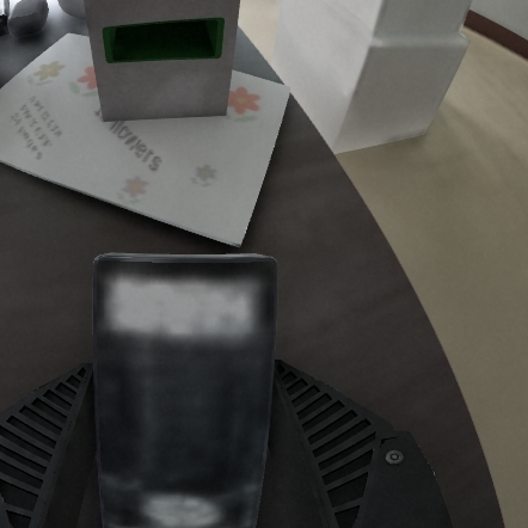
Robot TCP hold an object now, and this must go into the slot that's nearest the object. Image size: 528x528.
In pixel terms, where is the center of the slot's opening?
(163, 40)
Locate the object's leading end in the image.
(184, 255)
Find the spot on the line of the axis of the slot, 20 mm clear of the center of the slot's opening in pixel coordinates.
(165, 59)
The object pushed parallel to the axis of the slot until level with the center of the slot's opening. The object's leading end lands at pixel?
(163, 40)
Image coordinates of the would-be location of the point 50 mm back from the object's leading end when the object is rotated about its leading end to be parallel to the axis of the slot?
(200, 423)
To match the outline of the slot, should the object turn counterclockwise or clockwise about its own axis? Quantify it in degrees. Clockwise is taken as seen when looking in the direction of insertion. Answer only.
clockwise, 1.0°
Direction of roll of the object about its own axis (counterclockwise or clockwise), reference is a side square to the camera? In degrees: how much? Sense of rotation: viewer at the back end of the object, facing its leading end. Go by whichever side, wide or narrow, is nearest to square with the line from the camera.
clockwise, 1.7°
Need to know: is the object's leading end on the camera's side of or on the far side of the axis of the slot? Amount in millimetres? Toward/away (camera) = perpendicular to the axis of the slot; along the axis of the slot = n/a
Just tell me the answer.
0.0 mm
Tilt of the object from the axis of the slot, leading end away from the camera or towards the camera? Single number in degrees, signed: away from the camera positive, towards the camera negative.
-28.6
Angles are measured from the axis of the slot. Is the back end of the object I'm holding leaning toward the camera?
No.
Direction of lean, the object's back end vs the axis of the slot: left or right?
left
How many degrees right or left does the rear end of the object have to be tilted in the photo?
6.2° right.
